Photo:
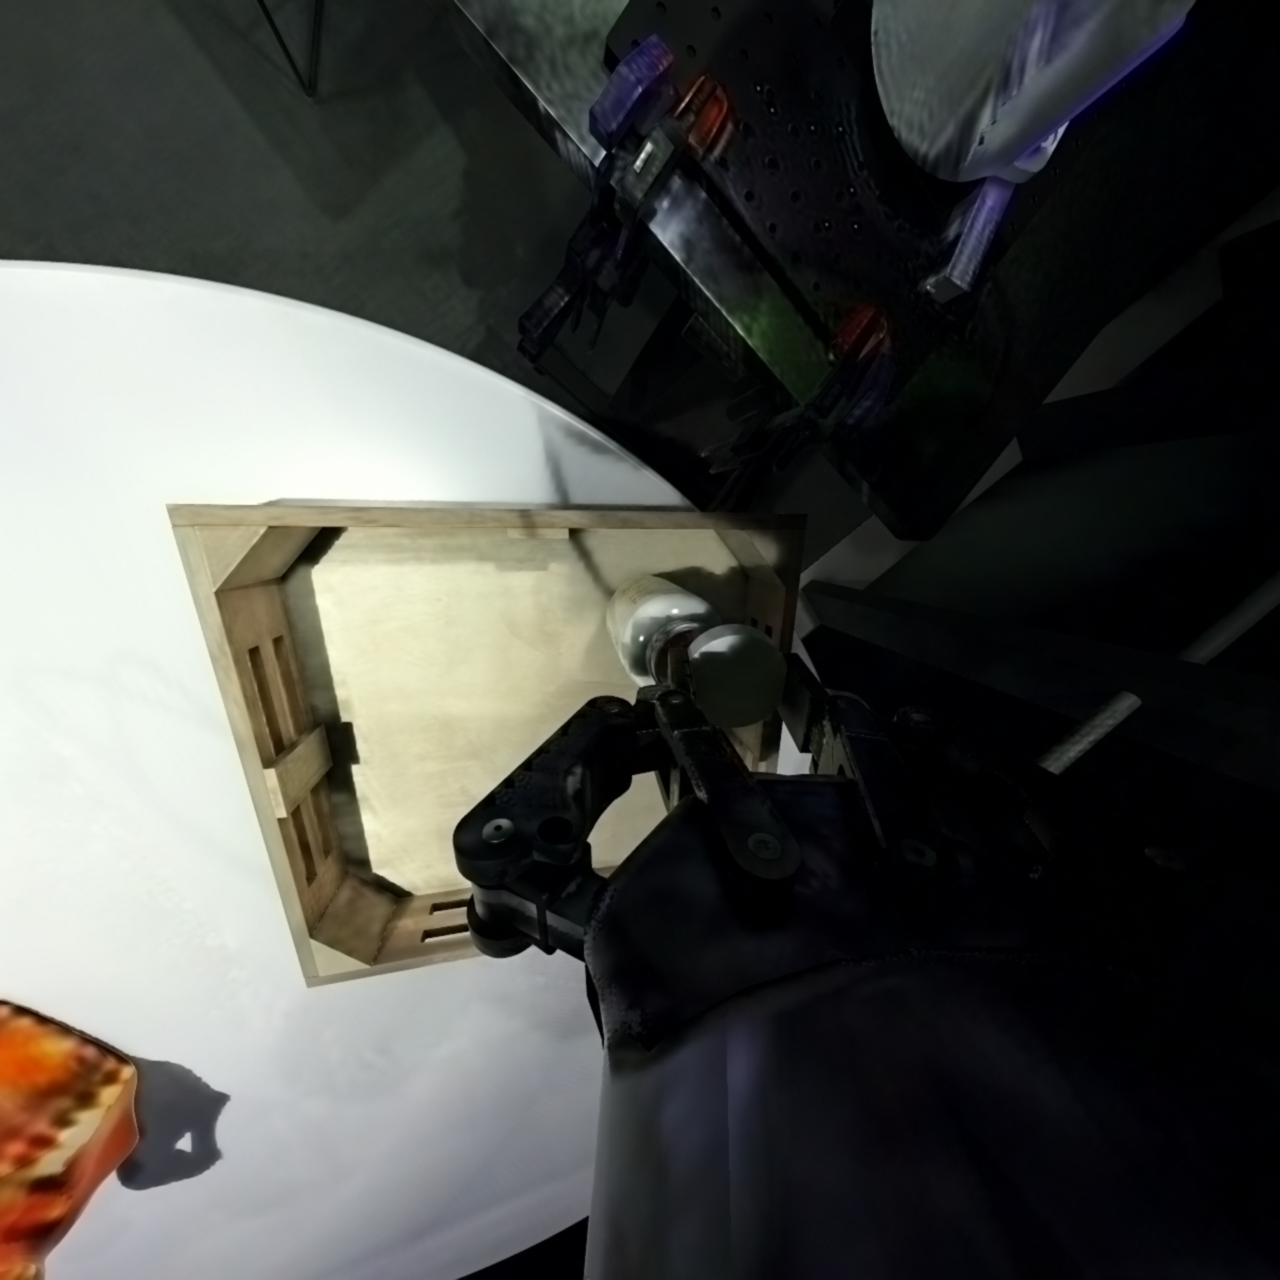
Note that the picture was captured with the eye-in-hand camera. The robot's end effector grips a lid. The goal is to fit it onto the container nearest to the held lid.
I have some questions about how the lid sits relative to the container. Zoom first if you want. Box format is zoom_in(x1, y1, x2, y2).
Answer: zoom_in(610, 550, 800, 740)
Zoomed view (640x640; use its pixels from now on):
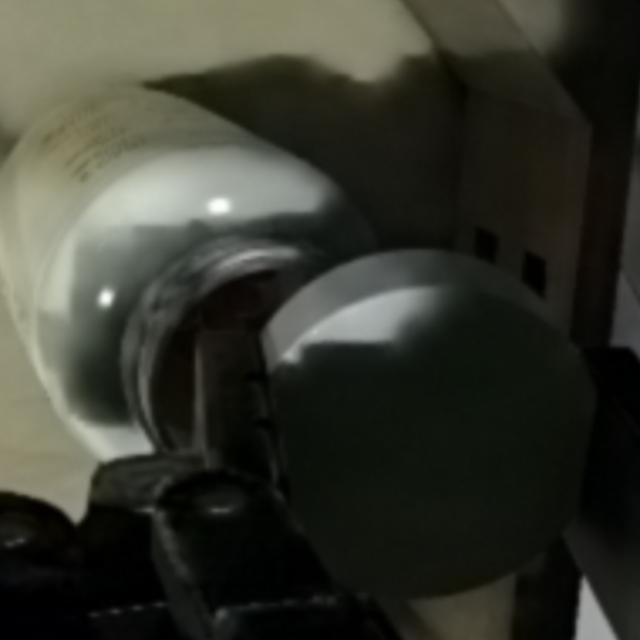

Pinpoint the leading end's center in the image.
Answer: [406, 406]

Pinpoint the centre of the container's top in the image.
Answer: [269, 379]

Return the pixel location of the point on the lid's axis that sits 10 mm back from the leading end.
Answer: [421, 446]

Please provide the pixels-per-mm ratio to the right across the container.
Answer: 7.0

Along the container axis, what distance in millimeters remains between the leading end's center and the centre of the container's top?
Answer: 27.2 mm

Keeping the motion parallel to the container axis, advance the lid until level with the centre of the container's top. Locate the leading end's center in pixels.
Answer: [325, 337]

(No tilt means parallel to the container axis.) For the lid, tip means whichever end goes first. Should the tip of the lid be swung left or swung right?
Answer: It should be swung left.

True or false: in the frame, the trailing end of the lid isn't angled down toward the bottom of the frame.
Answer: False

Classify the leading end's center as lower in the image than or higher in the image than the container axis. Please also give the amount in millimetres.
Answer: higher, 5.6 mm

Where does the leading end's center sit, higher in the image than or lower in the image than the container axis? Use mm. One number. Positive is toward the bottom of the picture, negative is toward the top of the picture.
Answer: -5.6

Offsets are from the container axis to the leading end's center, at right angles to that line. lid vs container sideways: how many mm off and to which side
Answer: 7.8 mm, right

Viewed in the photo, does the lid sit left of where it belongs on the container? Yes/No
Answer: No
